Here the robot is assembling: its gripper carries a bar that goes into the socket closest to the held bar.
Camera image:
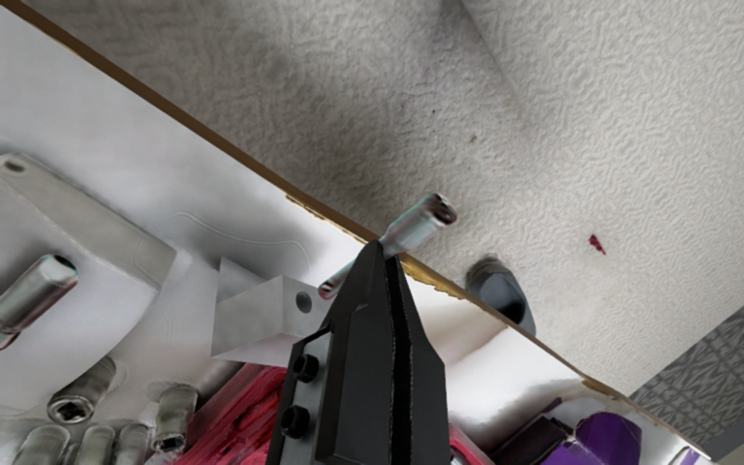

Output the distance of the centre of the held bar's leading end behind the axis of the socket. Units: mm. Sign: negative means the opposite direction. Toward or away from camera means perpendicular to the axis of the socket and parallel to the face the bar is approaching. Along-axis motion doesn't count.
4
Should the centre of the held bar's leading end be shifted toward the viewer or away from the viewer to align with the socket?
toward
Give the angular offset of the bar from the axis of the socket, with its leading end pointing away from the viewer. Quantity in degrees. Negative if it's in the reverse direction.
1
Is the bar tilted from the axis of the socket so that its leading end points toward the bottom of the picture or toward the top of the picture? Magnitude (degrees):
down, 11°
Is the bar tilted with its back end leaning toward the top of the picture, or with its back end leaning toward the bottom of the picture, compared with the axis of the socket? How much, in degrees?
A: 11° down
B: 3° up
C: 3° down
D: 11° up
D
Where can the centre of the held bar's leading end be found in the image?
(323, 293)
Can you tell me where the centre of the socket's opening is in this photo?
(304, 302)
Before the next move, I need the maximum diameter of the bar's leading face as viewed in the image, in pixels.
18 px
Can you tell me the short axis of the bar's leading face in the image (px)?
11 px
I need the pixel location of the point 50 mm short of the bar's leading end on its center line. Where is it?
(450, 203)
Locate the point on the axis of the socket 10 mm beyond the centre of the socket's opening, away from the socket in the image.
(328, 292)
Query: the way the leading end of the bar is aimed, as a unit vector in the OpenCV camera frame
[-0.72, 0.54, 0.44]
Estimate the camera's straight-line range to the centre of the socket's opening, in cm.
12.6 cm
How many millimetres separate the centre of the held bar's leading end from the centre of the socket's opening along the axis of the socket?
5 mm
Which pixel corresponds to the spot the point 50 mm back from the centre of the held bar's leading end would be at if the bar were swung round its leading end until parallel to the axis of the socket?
(468, 236)
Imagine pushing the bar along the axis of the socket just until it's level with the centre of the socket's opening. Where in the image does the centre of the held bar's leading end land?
(310, 298)
